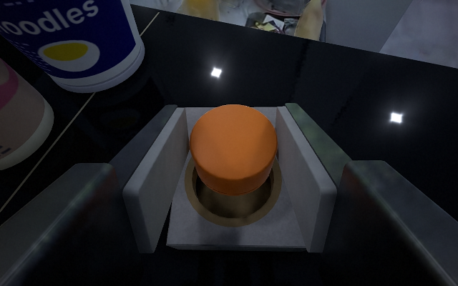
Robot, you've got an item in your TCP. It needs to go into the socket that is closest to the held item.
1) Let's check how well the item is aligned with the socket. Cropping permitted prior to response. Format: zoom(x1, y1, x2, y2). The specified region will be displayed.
zoom(160, 100, 310, 250)
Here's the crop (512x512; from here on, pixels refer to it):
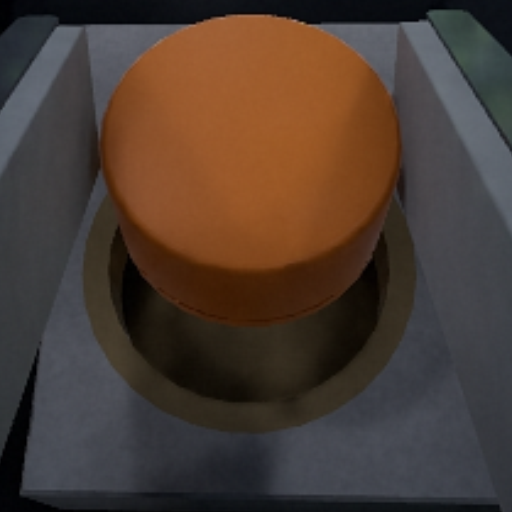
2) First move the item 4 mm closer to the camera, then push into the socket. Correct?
Yes. It's already straight, so go ahead.
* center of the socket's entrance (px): (248, 259)
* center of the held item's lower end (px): (250, 200)
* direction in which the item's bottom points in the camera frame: [0.02, 0.48, 0.87]
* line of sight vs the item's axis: 25°
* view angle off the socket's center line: 20°
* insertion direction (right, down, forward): [0.03, 0.48, 0.88]
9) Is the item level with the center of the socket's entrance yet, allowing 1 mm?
no
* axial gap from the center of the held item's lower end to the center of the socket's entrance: 11 mm
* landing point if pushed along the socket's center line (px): (252, 232)
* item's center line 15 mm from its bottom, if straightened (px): (248, 142)
